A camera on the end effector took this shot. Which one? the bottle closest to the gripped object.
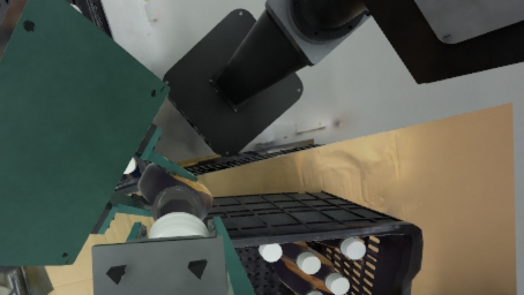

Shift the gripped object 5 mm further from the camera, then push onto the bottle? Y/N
No. That move goes the wrong way. Tilt the gripped object's back end 12 degrees nearer to the camera, pivoting on its leading end. Shift the gripped object 5 mm nearer to the camera. Then guide it straight on.
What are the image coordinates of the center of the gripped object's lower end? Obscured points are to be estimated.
(178, 238)
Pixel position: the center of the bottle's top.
(178, 218)
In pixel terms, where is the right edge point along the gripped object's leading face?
(208, 237)
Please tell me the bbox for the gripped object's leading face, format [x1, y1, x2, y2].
[148, 211, 208, 263]
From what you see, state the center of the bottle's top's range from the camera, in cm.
17.7 cm
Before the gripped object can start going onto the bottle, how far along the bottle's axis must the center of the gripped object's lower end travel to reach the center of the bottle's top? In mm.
Unclear from this far: roughly 10 to 28 mm. A closer look would settle it.
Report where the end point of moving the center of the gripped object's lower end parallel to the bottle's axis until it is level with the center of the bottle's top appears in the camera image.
(178, 225)
